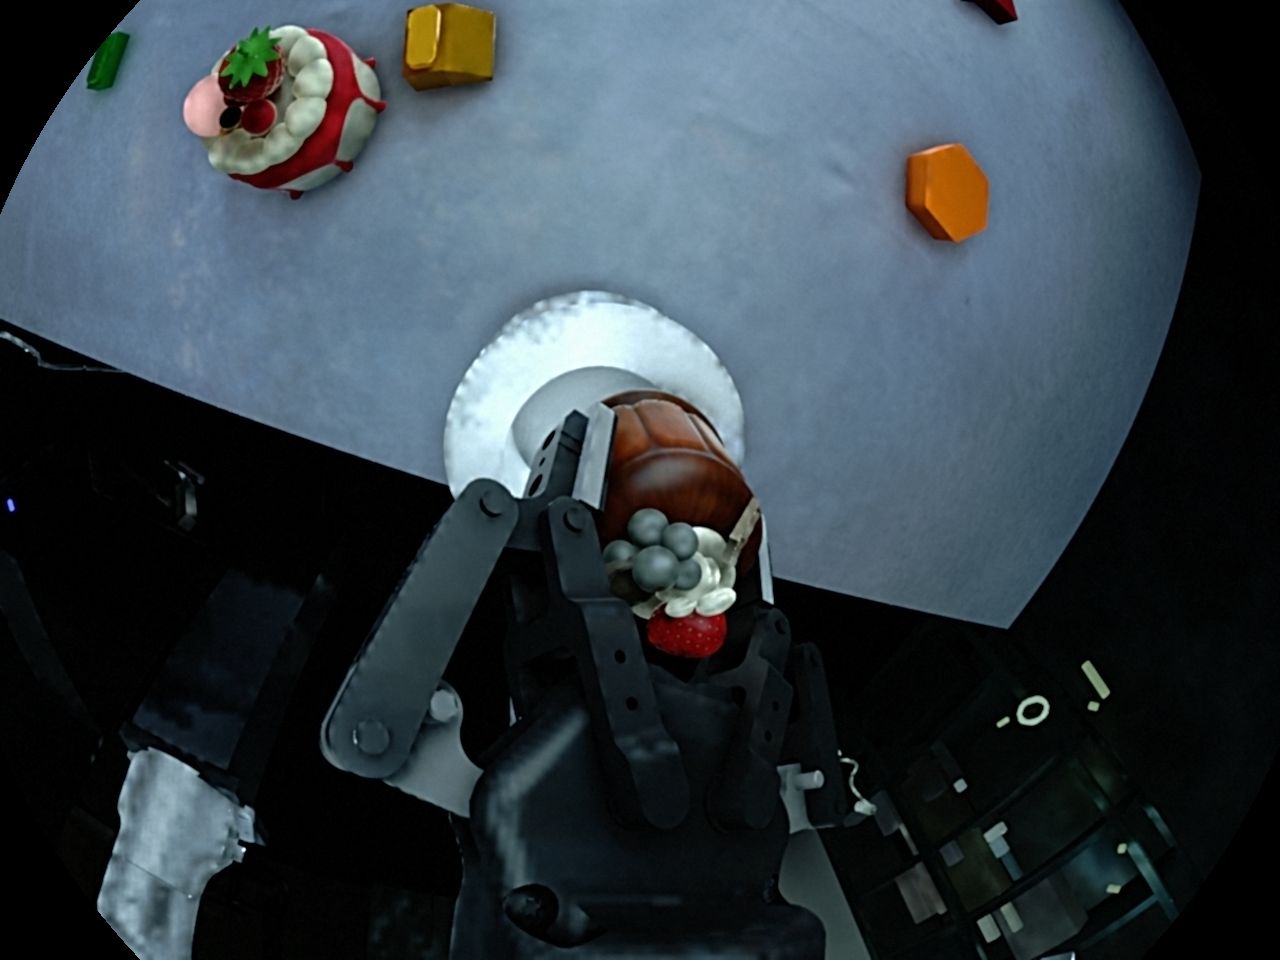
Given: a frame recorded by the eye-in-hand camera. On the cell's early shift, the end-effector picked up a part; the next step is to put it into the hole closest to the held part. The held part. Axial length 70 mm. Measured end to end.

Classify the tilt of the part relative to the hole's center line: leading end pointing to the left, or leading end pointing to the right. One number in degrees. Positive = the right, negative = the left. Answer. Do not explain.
-3.6

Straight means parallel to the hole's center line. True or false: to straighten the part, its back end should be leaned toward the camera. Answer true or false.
false

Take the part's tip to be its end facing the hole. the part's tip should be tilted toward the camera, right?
yes

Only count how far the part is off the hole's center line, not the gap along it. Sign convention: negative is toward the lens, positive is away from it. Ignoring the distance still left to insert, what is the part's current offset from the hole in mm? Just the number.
9.6

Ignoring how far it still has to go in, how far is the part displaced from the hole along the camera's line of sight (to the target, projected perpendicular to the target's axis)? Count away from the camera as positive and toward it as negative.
+9.6 mm

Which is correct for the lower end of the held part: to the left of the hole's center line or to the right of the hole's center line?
Right

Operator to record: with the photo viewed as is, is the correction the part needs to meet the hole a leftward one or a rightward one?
Leftward

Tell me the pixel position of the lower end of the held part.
(640, 478)

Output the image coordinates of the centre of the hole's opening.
(598, 460)

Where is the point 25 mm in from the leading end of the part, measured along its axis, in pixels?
(658, 512)

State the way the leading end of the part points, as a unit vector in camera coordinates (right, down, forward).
[-0.22, -0.41, 0.89]

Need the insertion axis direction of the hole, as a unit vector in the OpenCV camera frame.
[-0.17, -0.45, 0.88]

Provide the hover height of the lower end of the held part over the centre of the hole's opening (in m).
0.0029

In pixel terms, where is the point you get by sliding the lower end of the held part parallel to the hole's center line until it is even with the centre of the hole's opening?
(638, 474)

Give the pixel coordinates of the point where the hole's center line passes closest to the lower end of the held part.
(599, 464)

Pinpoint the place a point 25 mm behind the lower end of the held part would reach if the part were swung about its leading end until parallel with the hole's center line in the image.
(653, 515)
